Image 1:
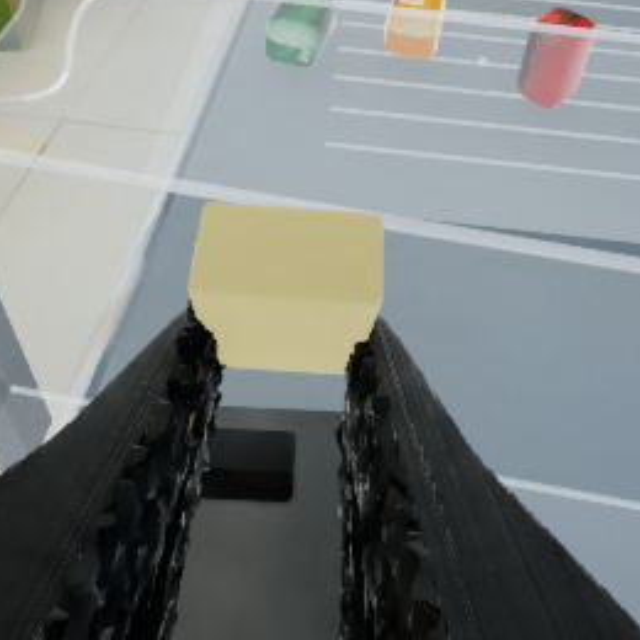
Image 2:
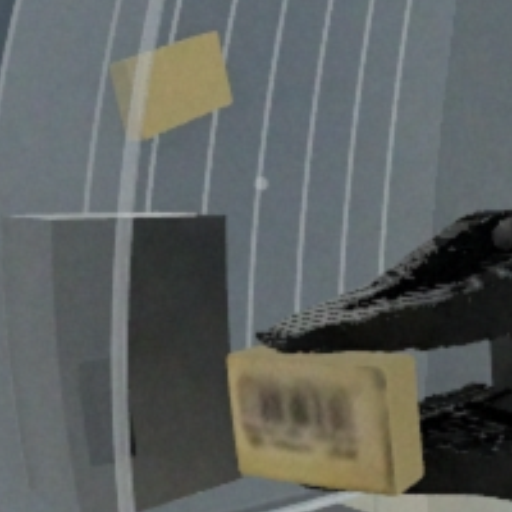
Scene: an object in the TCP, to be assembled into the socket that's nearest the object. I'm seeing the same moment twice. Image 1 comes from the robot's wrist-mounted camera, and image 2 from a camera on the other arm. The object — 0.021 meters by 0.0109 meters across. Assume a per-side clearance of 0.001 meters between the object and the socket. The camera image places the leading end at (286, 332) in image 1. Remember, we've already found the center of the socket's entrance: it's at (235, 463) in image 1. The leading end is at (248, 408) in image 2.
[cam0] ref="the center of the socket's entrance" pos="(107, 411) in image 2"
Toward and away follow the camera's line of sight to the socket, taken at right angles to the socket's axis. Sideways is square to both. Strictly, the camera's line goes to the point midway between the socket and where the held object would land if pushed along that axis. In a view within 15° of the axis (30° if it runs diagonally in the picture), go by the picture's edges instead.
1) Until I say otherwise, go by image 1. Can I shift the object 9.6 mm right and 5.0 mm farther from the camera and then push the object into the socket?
Not yet. That move goes the wrong way. Tilt the object's rear end 15° farther from the camera, pivoting on its leading end. Shift the object 9.6 mm left and 5.0 mm farther from the camera. Then slide it straight in.
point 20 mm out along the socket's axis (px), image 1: (231, 414)
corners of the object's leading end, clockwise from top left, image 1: (221, 290), (359, 299), (356, 377), (209, 368)
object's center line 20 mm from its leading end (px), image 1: (287, 286)
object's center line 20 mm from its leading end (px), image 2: (342, 419)
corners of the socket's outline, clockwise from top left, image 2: (77, 363), (125, 355), (137, 456), (90, 468)
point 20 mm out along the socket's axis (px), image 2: (149, 431)
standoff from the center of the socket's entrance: 52.9 mm
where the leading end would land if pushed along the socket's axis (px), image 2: (114, 363)
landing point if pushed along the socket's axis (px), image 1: (286, 483)
